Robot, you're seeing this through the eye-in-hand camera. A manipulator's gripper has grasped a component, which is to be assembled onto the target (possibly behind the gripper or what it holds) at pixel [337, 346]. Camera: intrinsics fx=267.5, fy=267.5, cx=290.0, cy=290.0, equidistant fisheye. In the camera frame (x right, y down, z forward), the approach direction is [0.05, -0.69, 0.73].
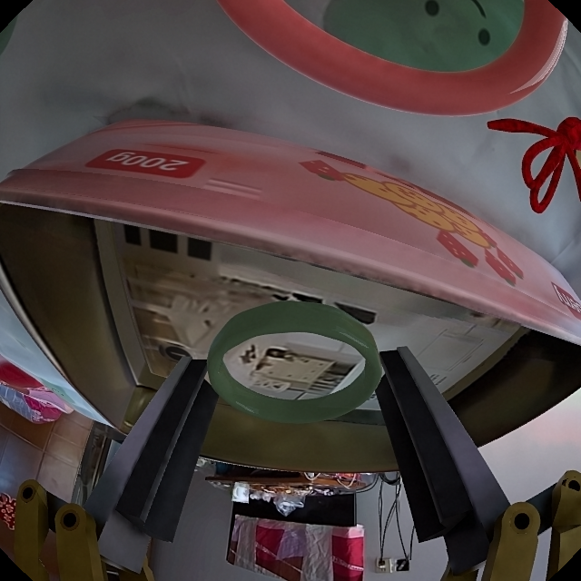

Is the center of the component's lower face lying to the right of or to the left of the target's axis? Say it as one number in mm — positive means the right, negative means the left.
-18

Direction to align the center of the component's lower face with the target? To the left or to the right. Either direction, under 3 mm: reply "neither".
Right

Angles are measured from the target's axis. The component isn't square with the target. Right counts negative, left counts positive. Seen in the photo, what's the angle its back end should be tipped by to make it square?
2°

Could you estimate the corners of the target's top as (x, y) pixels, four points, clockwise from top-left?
[105, 132], [561, 282], [412, 413], [150, 373]

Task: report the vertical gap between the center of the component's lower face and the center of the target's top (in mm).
8 mm

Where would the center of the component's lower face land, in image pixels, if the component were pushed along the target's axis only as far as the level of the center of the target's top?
[295, 346]

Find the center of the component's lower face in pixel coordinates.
[294, 362]

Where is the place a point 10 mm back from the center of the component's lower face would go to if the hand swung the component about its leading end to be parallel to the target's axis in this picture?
[293, 383]

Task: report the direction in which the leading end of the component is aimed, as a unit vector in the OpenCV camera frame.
[0.03, -0.59, 0.80]

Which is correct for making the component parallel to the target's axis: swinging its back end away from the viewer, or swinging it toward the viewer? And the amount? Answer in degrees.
Away, 7 degrees

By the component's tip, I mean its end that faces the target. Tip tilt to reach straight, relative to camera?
7° toward the camera.

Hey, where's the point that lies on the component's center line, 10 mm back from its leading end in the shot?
[294, 382]

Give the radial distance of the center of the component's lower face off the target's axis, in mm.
18 mm
